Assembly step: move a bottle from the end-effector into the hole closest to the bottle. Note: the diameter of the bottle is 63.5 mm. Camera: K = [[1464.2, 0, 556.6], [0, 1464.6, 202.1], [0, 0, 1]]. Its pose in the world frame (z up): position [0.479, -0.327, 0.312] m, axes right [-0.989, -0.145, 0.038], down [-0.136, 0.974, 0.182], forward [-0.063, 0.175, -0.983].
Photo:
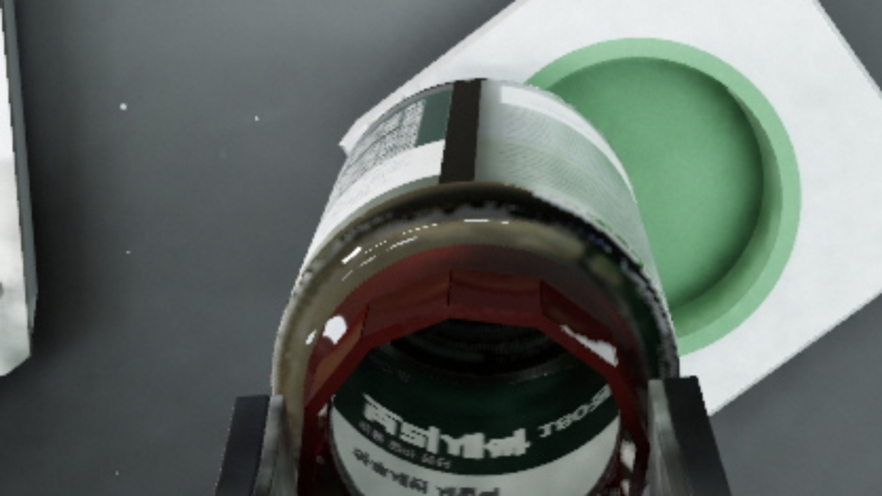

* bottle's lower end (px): (484, 221)
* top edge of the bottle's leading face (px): (483, 81)
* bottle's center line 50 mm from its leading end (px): (480, 305)
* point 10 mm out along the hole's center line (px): (641, 212)
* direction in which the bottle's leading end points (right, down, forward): [-0.03, -0.29, 0.96]
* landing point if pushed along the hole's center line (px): (485, 207)

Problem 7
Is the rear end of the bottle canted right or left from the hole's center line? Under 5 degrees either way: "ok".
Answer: ok

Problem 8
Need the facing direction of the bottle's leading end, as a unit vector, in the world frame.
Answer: [0.01, -0.11, -0.99]

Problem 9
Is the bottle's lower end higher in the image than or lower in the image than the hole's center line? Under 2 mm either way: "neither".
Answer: neither

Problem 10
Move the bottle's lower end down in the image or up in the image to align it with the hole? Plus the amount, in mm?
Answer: up, 0.7 mm

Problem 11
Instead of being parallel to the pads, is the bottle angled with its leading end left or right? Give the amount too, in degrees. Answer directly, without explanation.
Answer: right, 1 degree

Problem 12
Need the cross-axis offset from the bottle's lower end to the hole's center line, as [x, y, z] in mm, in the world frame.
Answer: [-33.1, -5.6, 0.0]

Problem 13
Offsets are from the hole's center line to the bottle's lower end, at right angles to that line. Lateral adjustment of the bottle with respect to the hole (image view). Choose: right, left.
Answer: Right

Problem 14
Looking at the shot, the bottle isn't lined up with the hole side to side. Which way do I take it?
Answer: Right

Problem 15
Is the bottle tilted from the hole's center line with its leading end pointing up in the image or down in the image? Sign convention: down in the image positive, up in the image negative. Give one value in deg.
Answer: -6
